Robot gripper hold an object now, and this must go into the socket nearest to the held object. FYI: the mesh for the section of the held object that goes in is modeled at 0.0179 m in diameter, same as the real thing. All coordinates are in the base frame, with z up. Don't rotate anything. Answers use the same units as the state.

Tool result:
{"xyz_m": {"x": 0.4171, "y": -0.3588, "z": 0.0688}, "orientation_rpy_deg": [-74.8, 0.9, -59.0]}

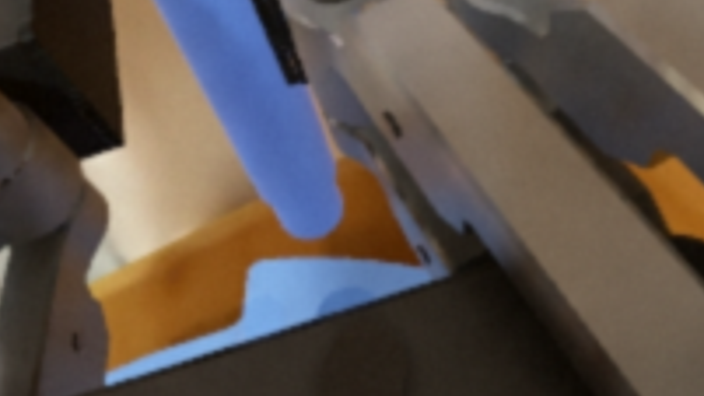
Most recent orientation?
[-74.8, 0.9, -59.0]
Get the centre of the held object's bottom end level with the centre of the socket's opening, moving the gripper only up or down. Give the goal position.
{"x": 0.4171, "y": -0.3588, "z": 0.0379}
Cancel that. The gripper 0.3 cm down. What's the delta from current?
{"x": 0.0000, "y": 0.0000, "z": -0.0030}
